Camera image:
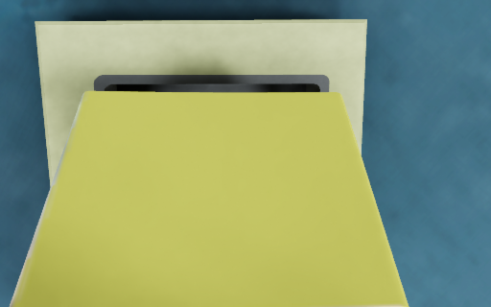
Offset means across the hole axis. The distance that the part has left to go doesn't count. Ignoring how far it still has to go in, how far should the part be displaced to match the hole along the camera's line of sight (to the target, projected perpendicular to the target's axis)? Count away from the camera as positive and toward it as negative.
+8 mm
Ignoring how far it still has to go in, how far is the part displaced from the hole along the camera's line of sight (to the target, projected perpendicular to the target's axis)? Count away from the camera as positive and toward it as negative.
-8 mm
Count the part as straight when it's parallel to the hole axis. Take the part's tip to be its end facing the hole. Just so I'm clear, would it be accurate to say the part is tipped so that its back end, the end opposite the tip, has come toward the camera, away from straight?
No
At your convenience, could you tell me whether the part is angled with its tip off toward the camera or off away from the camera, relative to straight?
Toward
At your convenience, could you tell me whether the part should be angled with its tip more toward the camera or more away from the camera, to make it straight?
Away
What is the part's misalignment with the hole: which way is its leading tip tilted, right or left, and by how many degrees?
Right, 2 degrees
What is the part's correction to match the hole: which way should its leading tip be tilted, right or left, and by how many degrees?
Left, 2 degrees
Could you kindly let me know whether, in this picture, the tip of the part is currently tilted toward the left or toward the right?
The tip is tilted toward the right.
